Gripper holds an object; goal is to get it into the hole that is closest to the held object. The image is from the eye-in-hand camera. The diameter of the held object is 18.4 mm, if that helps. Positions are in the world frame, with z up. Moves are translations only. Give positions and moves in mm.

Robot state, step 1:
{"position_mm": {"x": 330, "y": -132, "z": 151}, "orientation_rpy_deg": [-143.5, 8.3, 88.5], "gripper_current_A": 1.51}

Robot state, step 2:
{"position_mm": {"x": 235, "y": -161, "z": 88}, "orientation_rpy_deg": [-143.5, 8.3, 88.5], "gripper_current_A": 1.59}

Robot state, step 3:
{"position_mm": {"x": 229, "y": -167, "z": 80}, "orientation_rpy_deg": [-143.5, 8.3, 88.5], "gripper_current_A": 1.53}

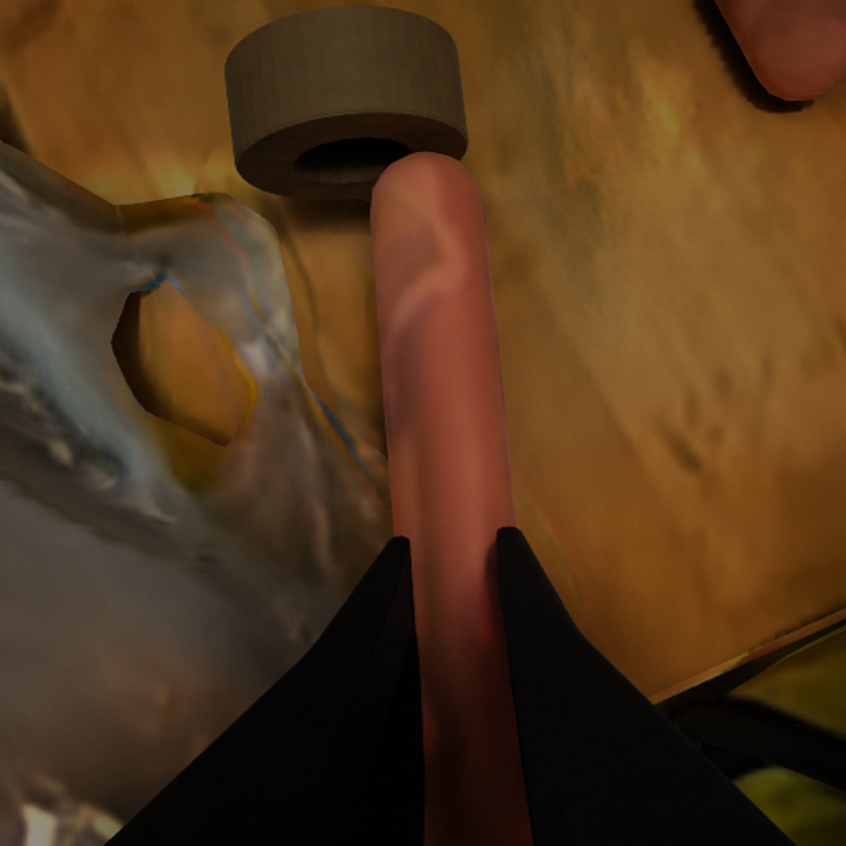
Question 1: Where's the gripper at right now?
{"x": 229, "y": -167, "z": 80}

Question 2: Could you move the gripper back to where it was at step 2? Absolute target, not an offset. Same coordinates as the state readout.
{"x": 235, "y": -161, "z": 88}
